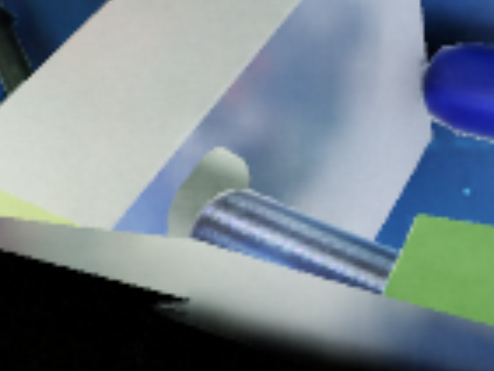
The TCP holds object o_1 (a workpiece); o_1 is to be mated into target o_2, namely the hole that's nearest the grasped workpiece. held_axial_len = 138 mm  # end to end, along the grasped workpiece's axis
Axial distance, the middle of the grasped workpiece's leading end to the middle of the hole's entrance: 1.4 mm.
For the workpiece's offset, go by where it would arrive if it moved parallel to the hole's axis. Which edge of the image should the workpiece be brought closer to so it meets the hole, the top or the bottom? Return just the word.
top
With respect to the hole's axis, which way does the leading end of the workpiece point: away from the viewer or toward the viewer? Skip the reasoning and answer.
away
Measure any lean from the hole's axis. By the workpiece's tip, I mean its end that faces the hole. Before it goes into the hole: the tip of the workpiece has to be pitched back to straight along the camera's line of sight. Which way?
Toward the lens
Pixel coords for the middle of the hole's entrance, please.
(209,218)
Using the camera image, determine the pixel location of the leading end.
(215,236)
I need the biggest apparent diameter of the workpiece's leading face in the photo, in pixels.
104 px
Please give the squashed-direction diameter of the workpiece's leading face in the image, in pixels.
63 px
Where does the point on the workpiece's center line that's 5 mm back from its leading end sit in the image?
(243,250)
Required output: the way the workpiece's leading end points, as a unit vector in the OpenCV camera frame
[-0.72, -0.24, 0.66]
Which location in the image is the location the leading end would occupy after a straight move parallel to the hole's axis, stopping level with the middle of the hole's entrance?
(206,233)
